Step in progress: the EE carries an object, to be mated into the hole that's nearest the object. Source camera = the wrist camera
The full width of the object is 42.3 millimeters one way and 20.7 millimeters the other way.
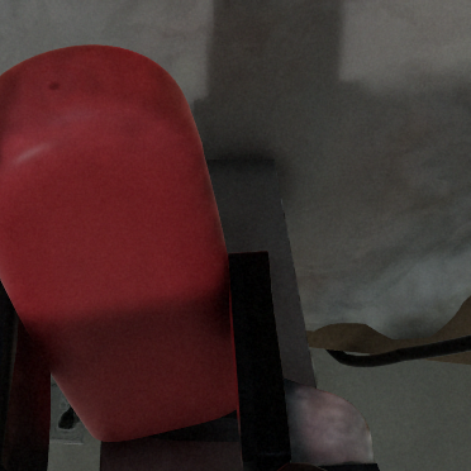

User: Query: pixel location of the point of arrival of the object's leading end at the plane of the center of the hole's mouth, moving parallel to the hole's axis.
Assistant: (160, 408)
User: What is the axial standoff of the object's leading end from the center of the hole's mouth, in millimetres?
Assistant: 8 mm
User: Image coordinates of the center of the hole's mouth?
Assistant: (210, 405)
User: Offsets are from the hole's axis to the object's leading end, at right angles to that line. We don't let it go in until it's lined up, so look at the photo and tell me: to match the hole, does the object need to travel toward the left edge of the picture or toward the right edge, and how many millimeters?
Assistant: Toward the right edge, 14 mm
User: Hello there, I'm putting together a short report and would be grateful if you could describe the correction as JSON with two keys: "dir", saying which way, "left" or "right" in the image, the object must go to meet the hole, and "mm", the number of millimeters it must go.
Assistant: {"dir": "right", "mm": 14}
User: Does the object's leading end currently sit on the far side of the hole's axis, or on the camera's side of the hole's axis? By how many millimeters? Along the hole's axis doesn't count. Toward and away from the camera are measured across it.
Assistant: camera's side, 3 mm
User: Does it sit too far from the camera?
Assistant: No.
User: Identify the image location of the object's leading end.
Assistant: (161, 394)
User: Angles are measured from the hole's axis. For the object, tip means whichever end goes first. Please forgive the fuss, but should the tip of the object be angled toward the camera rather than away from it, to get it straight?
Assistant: Yes
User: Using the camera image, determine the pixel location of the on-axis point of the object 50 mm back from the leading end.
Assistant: (129, 303)
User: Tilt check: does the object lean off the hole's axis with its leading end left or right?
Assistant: right
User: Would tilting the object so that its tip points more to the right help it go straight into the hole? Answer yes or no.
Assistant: no
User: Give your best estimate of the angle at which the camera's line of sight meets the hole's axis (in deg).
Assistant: 28.0°
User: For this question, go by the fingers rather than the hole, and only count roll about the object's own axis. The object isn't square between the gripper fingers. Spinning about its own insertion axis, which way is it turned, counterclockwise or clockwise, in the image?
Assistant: counterclockwise
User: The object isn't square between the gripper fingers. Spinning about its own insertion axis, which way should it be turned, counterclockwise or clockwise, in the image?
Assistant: clockwise
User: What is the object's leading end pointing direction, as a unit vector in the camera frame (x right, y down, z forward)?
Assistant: [0.20, 0.49, 0.85]
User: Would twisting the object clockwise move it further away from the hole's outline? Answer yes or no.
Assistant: No
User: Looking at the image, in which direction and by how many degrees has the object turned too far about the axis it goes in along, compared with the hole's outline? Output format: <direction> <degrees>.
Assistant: counterclockwise 11.3
